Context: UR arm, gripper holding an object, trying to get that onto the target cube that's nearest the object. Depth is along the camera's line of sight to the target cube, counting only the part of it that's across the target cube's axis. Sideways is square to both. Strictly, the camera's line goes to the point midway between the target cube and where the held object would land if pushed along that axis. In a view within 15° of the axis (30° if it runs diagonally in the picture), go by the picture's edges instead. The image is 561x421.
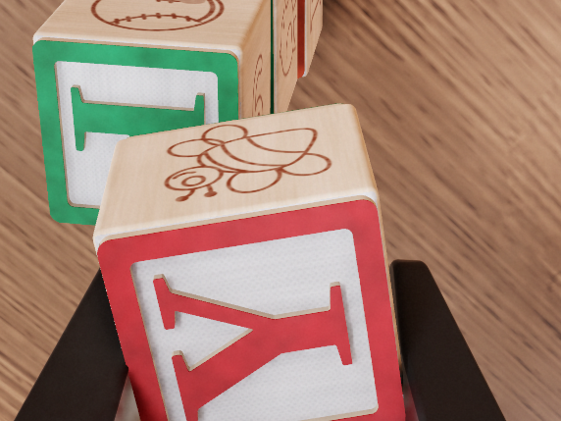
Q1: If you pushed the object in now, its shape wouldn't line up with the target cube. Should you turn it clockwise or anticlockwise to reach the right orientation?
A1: Turn it clockwise.
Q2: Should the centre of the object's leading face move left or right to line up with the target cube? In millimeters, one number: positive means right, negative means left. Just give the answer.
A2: -19
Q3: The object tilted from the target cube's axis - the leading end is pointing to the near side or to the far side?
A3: far side
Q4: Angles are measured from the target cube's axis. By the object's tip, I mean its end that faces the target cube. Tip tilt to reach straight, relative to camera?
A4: 8° toward the camera.
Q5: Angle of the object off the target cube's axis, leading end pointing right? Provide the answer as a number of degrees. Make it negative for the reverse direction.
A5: -7
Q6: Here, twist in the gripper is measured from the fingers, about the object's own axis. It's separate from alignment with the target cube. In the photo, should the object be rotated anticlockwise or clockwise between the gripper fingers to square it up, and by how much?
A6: It should be rotated 13° clockwise between the fingers.
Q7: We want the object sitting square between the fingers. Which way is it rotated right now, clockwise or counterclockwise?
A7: Right now it's rotated counterclockwise, by 13°.
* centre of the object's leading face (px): (254, 224)
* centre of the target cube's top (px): (139, 142)
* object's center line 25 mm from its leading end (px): (258, 320)
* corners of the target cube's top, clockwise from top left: (30, 39), (238, 53), (240, 237), (50, 222)
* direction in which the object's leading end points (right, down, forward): [-0.08, -0.46, 0.88]
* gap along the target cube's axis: 20 mm
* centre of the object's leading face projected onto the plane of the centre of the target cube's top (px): (276, 155)
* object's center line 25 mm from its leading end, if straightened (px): (219, 335)
